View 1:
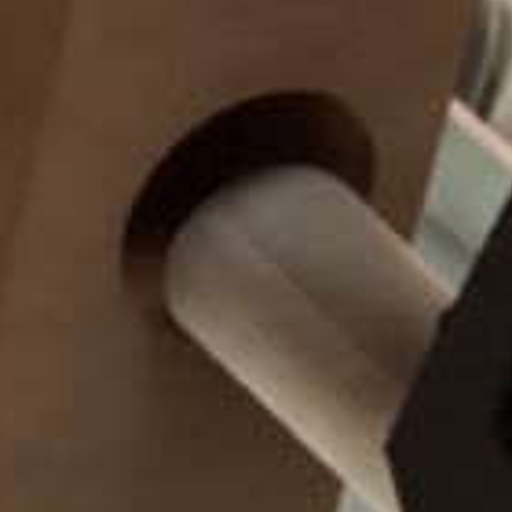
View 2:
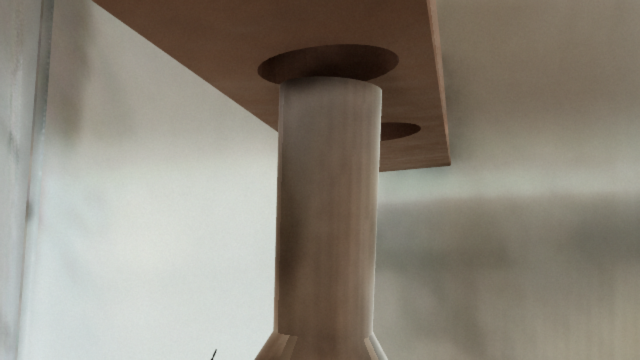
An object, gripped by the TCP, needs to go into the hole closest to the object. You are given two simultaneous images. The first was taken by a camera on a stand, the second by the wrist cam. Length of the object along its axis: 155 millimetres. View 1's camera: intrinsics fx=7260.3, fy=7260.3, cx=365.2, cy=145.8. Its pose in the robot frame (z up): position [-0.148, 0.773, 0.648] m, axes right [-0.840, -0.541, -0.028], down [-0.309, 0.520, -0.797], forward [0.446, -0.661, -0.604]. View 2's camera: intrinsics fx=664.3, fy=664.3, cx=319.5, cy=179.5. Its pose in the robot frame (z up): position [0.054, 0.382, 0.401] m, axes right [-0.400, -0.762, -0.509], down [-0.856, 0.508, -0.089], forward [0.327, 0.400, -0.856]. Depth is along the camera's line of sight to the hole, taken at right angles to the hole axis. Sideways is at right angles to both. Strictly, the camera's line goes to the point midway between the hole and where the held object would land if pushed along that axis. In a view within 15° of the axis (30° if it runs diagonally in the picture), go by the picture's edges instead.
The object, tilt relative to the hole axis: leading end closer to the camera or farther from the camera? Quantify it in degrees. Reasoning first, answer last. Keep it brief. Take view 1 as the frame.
Leading end at (262, 252)
10 mm back along its center line: (321, 317)
If it were straight, that would be at (334, 318)
The difference has a component of 9.9 px closer to the camera
At about 8.86 px/mm, that's 9.9 / 8.86 = 1.1 mm
Its tail end leans asin(1.1 / 10) = 6° that way, so its leading end points farther from the camera
So: Farther, 6°
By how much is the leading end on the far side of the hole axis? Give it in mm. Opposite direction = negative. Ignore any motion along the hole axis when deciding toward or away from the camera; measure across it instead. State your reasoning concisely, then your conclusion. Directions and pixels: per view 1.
View 1: leading end at (262, 252), hole at (248, 213)
View 2: leading end at (330, 87), hole at (328, 67)
Let g be the gap along the axis, d the offset away from view 1's camera, and s the offset downward in view 1
s ≈ 1.5 mm
In view 1 it looks 2.7 mm out along the axis: 0.73 g + 0.68 d = 2.7
In view 2 it looks 0.2 mm across the axis (right is positive): 0.89 d - 0.46 s = 0.2
Solving: g = 2.8 mm, d = 1.0 mm
So: 1.0
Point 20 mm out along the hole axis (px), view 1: (394, 347)
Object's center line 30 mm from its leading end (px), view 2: (318, 271)
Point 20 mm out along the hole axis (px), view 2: (335, 190)
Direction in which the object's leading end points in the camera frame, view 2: [0.07, -0.99, 0.13]
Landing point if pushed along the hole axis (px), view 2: (329, 70)
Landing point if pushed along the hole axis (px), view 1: (242, 233)
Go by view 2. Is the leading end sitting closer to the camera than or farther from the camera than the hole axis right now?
Farther
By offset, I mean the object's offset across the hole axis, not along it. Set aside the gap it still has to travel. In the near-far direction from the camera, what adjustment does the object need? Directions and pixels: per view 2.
Move it nearer the camera.
